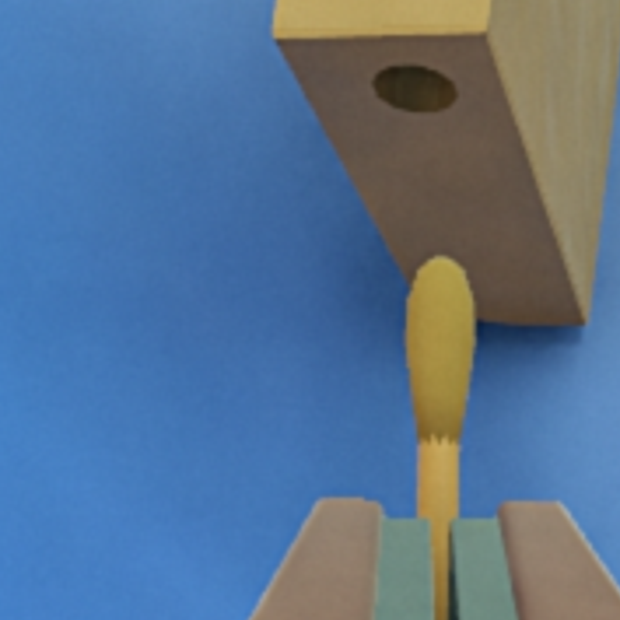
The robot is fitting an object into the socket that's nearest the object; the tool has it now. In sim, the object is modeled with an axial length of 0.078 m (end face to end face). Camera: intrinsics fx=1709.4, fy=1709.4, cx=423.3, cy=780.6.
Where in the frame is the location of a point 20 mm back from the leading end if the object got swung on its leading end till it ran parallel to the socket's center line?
(403, 537)
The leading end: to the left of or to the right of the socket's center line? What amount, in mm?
Right, 3.5 mm
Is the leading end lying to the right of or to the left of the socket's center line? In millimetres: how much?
Right, 3.5 mm
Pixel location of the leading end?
(441, 261)
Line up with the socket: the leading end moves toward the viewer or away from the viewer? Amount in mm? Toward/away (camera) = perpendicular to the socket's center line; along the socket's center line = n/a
Away, 1.8 mm
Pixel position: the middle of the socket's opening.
(415, 89)
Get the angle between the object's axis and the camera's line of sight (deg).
64.5°
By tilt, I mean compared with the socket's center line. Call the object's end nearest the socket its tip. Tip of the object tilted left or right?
Left
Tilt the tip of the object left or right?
Right
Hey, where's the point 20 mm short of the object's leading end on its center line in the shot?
(437, 539)
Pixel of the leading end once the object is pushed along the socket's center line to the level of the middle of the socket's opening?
(465, 83)
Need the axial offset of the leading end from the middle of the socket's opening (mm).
13.5 mm
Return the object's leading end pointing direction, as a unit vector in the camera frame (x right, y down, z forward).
[0.01, -0.99, 0.15]
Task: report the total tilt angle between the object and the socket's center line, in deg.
6.7°
